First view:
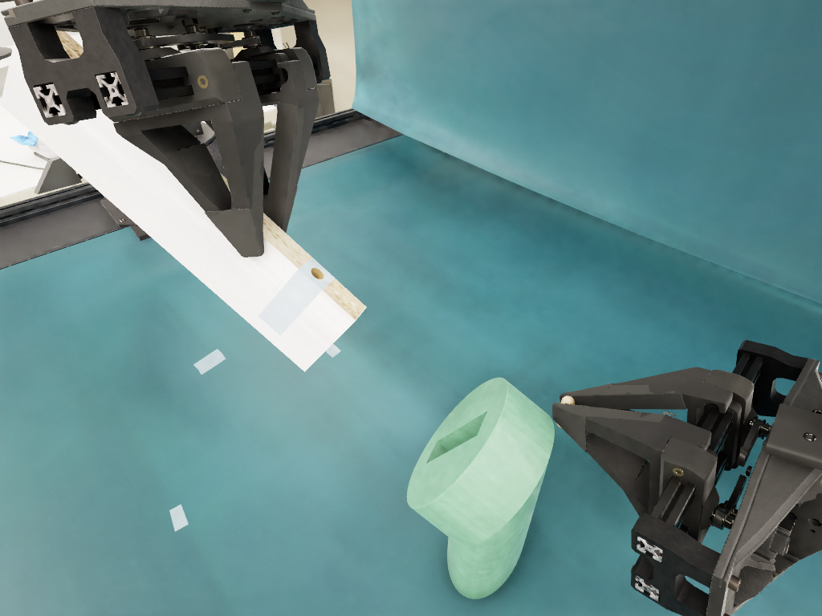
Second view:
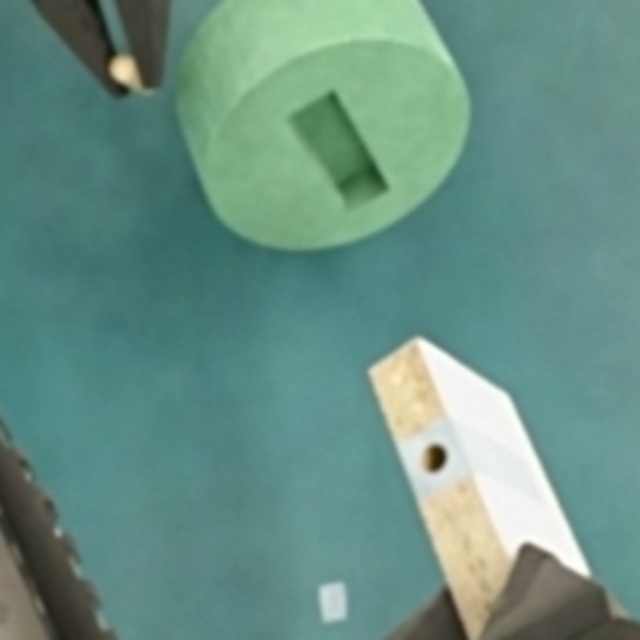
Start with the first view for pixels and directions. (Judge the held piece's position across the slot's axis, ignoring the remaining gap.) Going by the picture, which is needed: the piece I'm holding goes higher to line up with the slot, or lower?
lower
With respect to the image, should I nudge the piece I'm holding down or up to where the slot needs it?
down
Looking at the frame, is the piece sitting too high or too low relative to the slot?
Too high
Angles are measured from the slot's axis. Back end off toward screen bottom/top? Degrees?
Toward screen top, 3°
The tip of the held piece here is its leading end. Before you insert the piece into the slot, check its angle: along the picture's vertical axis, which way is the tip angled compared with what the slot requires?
Down
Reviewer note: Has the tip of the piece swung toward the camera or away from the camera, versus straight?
The tip has swung 3° away from the camera.
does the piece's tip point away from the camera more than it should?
yes
